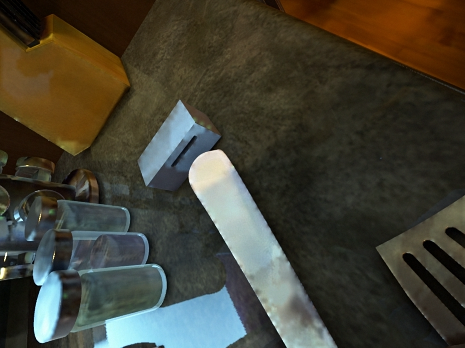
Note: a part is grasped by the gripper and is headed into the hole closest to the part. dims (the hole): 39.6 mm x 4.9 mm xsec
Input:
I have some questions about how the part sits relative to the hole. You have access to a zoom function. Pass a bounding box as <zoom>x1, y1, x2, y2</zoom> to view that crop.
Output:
<zoom>80, 20, 340, 280</zoom>
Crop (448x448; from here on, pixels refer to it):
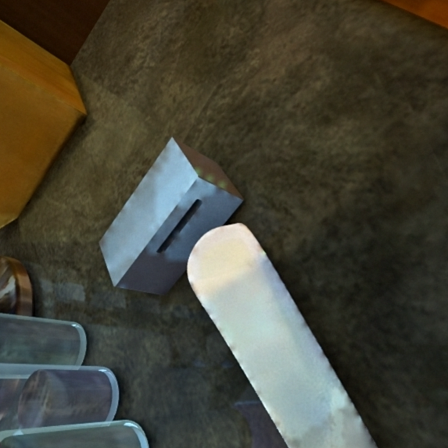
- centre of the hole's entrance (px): (179, 227)
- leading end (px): (207, 234)
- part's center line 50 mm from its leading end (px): (250, 306)
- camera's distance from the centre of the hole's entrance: 21.3 cm
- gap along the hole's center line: 18.6 mm
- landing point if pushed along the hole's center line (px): (194, 212)
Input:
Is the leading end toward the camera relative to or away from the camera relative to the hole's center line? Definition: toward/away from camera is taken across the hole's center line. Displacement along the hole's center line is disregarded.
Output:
toward
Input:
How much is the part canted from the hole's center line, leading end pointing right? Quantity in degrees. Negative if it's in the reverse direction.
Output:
0
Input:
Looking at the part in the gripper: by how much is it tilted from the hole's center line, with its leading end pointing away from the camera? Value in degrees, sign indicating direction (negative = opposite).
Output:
1
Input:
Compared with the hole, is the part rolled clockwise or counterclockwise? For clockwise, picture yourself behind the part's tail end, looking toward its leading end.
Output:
clockwise
